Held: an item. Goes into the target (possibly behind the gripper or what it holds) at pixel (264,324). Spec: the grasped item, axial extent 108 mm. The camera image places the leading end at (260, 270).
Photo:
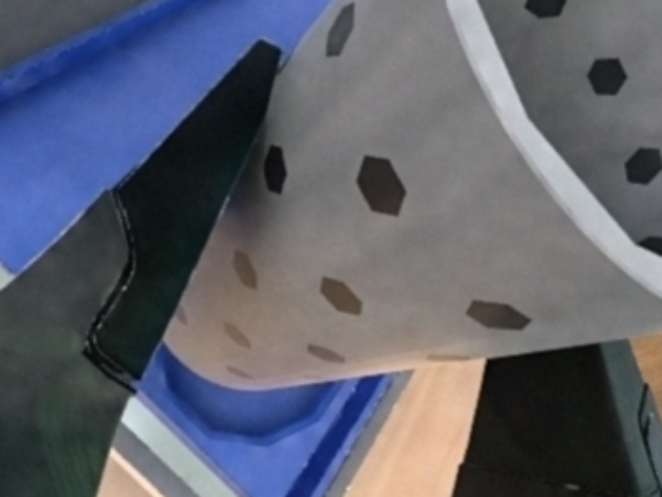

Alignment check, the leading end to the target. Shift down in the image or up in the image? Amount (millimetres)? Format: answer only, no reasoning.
14.3 mm down

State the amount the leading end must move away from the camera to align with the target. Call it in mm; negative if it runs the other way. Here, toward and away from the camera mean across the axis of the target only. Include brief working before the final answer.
Leading end at (260, 270), target at (264, 324)
Gap along the axis ≈ 29.7 mm
Pushed straight in, it lands at (223, 291)
Its miss has a component of 26.3 px closer to the camera
Scale that way ≈ 3.16 px/mm
Offset = 26.3 / 3.16 = 8.3 mm
=> 8.3
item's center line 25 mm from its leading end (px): (302, 245)
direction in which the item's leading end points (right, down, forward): [-0.54, 0.38, 0.75]
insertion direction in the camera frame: [-0.53, 0.37, 0.76]
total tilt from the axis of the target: 1°
